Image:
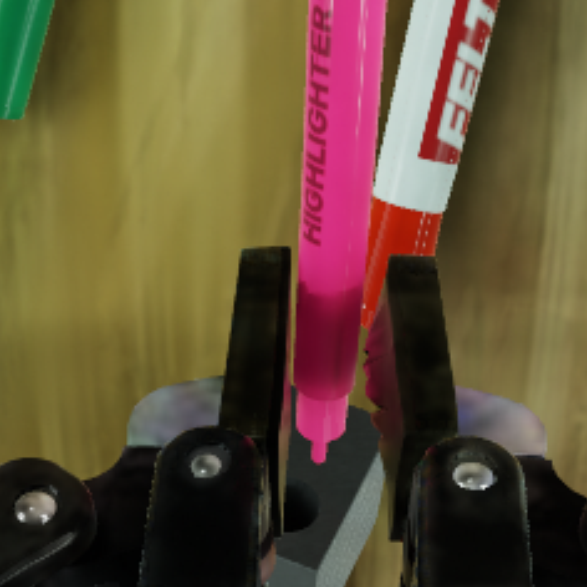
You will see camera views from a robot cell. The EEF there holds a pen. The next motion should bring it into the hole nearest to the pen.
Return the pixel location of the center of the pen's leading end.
(318, 460)

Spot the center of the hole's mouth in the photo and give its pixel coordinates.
(285, 504)

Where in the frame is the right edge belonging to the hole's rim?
(320, 507)

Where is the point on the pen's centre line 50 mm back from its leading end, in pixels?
(333, 222)

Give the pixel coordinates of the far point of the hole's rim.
(288, 477)

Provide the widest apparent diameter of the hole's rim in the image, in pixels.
70 px

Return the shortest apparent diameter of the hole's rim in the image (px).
54 px

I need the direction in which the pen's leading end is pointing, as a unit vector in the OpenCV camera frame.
[-0.04, 0.64, 0.77]

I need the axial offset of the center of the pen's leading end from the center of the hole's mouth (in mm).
10 mm

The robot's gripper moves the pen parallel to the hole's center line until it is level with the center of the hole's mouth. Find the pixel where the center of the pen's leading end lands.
(314, 498)

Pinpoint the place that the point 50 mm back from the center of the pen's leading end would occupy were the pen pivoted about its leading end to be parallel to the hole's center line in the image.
(342, 222)

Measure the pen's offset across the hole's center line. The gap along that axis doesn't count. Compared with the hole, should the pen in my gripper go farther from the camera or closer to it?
It should go closer to the camera.

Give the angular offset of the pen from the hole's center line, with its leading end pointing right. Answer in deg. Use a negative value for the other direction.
1

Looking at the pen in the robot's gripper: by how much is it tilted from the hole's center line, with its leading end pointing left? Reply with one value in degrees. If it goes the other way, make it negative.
-1

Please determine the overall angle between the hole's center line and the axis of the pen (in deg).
1°
